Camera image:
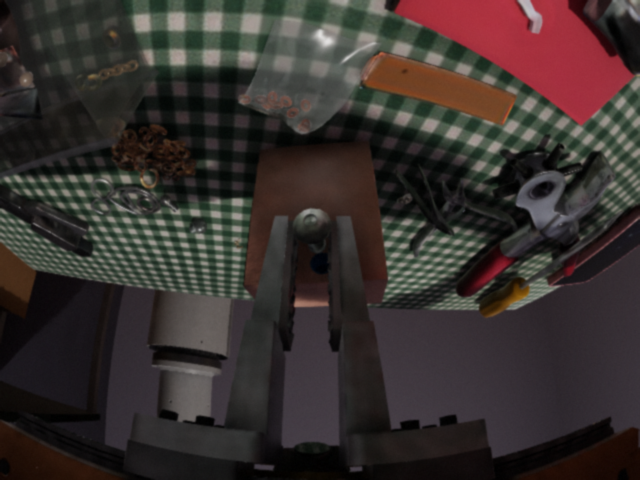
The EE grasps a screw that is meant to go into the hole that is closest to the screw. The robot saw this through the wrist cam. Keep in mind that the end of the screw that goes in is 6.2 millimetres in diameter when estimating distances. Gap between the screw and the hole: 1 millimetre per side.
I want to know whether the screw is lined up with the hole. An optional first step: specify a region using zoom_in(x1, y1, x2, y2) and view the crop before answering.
zoom_in(280, 190, 380, 290)
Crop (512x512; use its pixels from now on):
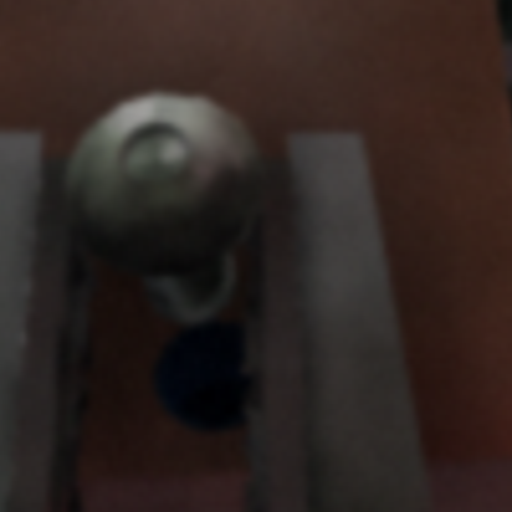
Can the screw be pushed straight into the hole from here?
Yes. It's lined up and straight, so slide it straight in.
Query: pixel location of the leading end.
x=192, y=283
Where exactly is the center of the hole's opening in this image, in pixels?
x=215, y=374
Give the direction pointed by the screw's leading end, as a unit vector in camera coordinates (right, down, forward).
[0.13, 0.49, 0.86]
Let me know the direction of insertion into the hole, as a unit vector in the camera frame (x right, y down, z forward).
[0.10, 0.48, 0.87]
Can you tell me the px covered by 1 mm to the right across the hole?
13.5
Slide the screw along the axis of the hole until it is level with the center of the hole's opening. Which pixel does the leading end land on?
x=212, y=376
